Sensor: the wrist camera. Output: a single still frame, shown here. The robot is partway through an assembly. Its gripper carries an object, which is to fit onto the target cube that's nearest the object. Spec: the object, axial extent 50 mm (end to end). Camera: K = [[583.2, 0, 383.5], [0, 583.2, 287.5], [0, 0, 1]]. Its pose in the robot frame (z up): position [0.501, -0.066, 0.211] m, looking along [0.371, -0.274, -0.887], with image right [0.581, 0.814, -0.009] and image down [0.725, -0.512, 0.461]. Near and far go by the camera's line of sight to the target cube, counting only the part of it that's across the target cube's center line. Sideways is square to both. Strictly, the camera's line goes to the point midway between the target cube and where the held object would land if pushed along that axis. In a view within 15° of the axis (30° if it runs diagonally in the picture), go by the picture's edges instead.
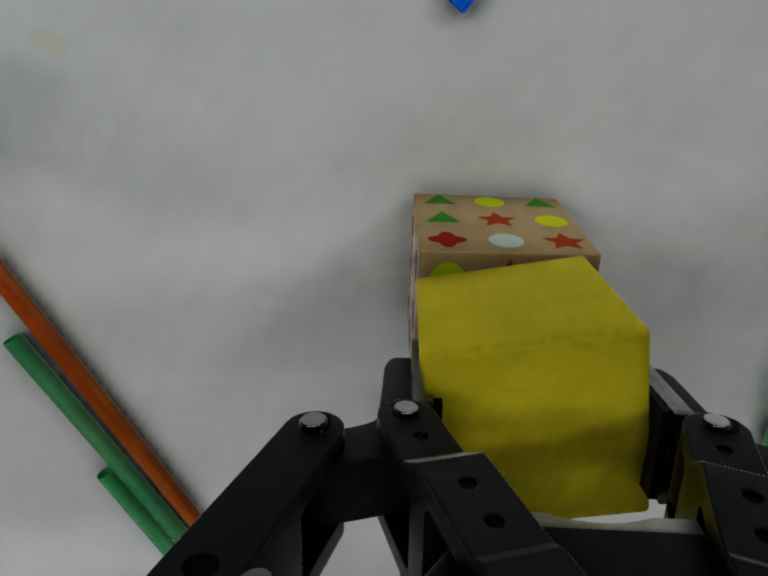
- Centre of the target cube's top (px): (501, 332)
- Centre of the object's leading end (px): (505, 340)
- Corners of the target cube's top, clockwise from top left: (419, 251), (604, 256), (573, 402), (411, 398)
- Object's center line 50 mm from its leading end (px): (540, 438)
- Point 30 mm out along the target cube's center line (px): (520, 391)
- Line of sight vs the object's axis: 28°
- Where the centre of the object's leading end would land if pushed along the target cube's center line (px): (503, 334)

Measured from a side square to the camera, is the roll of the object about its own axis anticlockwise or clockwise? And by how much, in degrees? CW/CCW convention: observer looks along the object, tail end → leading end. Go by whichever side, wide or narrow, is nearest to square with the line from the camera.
Clockwise, 12°

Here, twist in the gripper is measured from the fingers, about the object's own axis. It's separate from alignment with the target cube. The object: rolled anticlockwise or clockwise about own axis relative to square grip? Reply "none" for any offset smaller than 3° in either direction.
Anticlockwise

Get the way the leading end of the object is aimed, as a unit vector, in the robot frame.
[0.10, -0.04, -0.99]

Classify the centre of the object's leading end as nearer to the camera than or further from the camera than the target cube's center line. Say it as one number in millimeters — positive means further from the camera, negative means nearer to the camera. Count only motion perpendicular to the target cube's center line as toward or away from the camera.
1

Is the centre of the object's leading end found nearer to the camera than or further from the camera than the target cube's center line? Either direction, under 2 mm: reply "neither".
neither

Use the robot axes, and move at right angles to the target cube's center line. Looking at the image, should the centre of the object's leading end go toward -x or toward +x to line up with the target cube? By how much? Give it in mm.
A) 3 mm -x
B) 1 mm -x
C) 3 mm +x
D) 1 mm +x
B

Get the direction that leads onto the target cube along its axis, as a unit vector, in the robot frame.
[0.00, 0.00, -1.00]

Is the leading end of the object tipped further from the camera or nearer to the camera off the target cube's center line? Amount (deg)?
Further, 6°

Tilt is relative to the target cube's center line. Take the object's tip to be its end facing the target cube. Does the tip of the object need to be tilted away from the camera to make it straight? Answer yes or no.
no

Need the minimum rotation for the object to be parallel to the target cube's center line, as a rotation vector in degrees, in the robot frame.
[2, 6, 0]

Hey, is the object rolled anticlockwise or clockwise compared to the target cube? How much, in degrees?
Anticlockwise, 11°
